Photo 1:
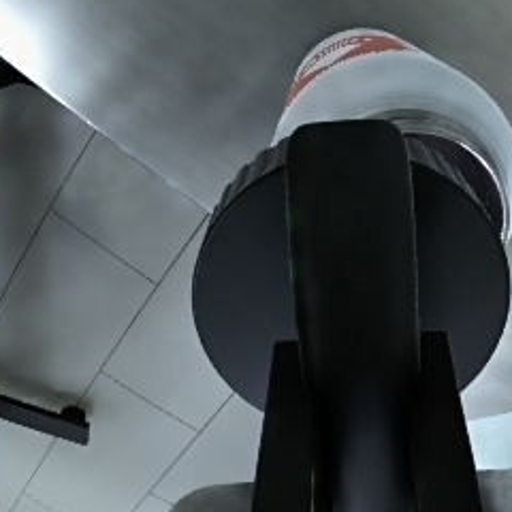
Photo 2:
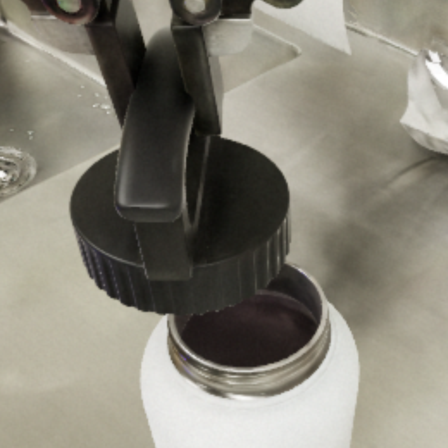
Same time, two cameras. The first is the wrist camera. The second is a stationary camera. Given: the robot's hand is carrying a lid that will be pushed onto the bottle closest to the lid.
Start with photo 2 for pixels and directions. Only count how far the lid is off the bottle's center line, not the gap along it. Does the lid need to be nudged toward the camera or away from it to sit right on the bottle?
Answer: Toward it
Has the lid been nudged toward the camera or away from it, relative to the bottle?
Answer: Away from it
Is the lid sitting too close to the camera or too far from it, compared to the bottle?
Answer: Too far
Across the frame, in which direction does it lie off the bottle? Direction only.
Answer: left
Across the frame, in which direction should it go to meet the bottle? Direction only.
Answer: right
